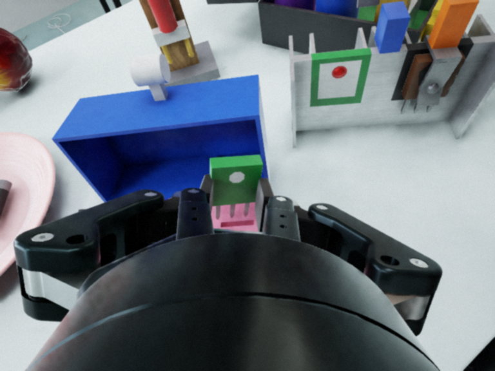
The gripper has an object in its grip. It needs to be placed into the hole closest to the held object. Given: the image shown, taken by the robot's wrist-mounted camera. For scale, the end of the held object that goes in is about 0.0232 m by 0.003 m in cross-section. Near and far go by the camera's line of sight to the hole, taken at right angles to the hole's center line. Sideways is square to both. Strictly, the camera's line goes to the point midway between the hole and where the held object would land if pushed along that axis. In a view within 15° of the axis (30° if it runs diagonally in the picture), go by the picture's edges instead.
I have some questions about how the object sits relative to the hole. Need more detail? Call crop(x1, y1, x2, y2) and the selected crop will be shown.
crop(160, 140, 260, 240)
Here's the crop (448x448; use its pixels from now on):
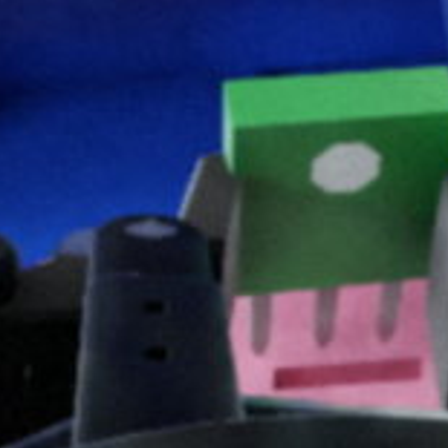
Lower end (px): (321, 347)
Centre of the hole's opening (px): (347, 374)
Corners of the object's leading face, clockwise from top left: (252, 349), (387, 335), (389, 344), (254, 359)
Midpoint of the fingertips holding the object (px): (338, 227)
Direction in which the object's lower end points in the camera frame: [-0.09, 0.68, 0.72]
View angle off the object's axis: 37°
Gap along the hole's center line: 0.0110 m
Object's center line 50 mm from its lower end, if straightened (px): (245, 177)
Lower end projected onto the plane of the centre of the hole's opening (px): (334, 375)

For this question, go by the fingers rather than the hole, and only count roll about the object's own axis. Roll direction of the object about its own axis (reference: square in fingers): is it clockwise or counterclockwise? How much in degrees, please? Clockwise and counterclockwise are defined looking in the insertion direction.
Counterclockwise, 13°

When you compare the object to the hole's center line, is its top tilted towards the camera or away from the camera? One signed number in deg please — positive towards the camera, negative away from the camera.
-5

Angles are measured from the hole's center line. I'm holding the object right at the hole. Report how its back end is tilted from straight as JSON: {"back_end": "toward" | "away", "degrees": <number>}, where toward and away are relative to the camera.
{"back_end": "away", "degrees": 5}

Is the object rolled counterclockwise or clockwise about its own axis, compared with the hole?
Counterclockwise

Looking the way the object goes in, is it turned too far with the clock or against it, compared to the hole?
Against it
